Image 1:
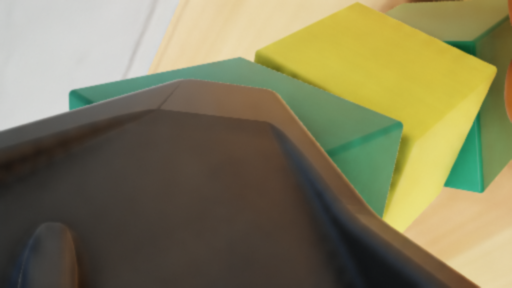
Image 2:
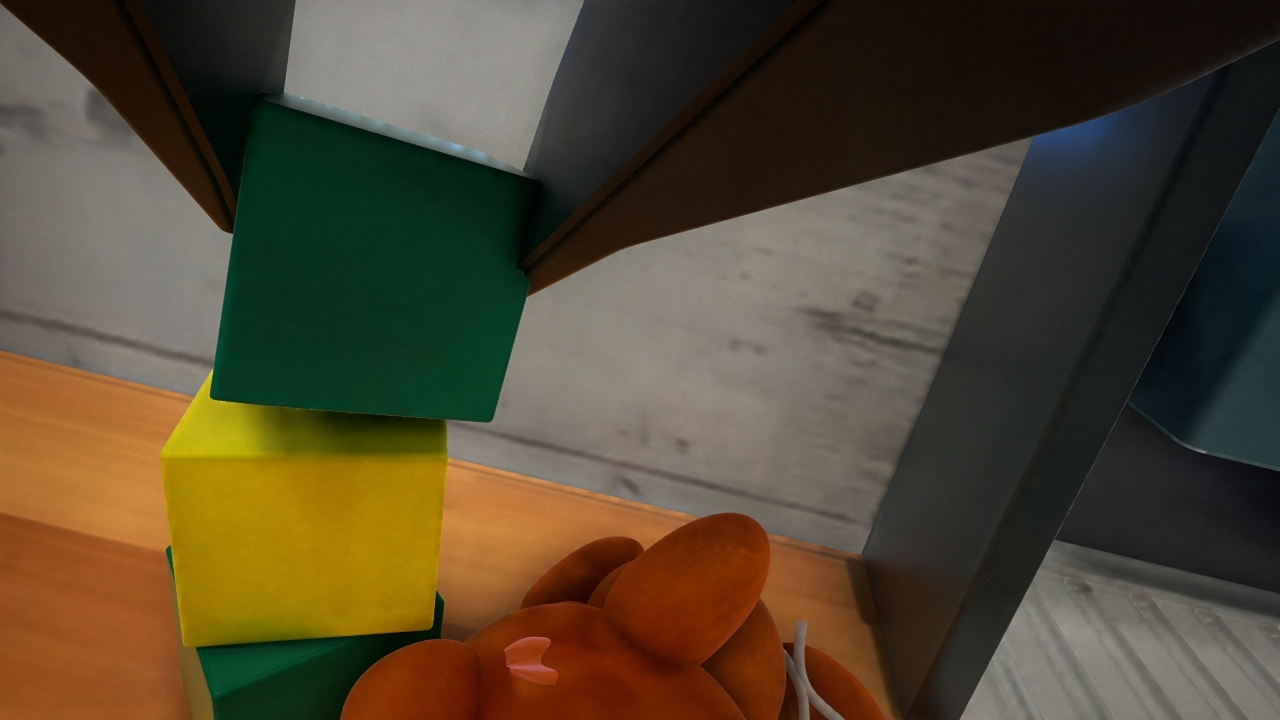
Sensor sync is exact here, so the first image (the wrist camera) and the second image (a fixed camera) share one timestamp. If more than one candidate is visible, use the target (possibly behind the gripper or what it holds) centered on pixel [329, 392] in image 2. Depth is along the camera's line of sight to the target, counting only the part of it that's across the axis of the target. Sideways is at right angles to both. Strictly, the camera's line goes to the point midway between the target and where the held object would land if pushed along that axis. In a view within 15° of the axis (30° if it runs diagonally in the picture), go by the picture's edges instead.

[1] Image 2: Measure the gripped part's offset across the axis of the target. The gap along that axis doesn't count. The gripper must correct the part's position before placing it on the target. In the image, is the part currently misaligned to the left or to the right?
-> To the right

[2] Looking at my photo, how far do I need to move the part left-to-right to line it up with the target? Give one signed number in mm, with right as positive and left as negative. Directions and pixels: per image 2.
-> -2.5 mm

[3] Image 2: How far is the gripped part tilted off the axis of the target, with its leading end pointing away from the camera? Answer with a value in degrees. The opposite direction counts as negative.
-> -5

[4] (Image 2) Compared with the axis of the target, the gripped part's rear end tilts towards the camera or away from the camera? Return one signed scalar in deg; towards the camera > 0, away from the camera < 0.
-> -5

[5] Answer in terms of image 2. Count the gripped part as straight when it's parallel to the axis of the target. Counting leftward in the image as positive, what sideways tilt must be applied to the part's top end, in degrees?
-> 9°

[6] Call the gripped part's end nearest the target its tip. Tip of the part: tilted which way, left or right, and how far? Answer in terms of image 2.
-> 9° to the left

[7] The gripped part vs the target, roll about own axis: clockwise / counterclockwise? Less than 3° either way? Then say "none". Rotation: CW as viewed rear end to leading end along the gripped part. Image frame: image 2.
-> Counterclockwise

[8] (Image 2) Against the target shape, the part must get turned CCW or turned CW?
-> CW

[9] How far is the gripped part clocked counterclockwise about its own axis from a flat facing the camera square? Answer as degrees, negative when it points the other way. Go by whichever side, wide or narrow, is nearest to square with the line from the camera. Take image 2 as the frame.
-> +10

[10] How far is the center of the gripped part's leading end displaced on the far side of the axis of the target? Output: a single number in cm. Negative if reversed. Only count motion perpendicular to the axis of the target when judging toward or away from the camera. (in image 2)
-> -0.21

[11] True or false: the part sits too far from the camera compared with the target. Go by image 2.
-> False

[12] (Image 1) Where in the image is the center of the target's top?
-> (308, 167)

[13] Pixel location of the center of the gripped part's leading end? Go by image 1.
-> (300, 176)

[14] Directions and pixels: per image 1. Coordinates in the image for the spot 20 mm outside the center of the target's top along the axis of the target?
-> (221, 232)

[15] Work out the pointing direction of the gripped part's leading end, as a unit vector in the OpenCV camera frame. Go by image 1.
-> [0.70, -0.24, 0.67]

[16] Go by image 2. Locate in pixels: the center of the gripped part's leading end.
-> (351, 363)

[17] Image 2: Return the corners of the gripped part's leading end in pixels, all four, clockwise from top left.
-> (222, 307), (440, 338), (493, 425), (207, 404)

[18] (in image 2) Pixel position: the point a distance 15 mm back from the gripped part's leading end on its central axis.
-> (375, 249)

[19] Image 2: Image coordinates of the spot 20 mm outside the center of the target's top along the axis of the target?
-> (329, 244)

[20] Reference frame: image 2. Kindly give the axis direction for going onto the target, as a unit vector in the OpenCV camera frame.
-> [-0.19, 0.89, 0.41]

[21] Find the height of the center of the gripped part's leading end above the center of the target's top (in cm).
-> 0.53

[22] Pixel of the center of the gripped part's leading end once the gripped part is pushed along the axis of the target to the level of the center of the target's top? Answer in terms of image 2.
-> (350, 400)

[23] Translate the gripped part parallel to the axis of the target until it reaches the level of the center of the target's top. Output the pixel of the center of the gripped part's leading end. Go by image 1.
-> (321, 160)

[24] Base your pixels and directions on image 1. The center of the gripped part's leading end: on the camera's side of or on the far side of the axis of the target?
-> Camera's side
